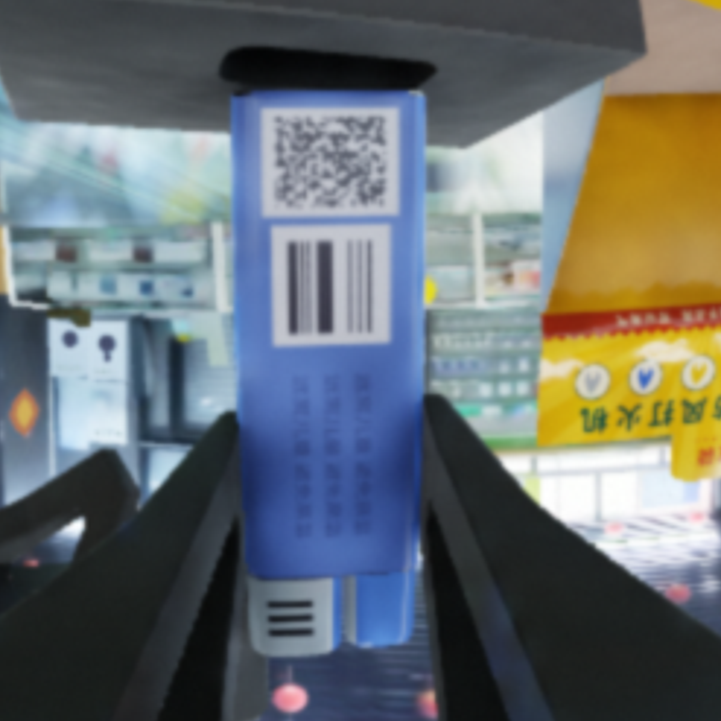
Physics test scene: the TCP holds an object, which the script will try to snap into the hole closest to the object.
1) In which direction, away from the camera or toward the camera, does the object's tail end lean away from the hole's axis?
away
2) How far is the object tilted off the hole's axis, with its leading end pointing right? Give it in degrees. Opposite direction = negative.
0
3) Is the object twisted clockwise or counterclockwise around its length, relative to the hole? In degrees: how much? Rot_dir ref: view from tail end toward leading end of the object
11 degrees counterclockwise
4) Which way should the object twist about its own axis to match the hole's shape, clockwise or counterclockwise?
clockwise
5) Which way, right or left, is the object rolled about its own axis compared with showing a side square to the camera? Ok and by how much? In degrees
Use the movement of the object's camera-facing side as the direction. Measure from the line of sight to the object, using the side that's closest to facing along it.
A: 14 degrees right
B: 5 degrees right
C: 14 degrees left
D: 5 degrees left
B
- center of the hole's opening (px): (327, 72)
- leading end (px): (326, 92)
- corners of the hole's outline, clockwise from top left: (230, 43), (448, 63), (405, 96), (213, 81)
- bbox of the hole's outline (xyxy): [213, 43, 448, 96]
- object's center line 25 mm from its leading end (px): (328, 281)
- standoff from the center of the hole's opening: 2.8 mm
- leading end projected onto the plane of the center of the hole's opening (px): (326, 72)
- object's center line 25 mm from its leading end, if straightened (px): (327, 285)
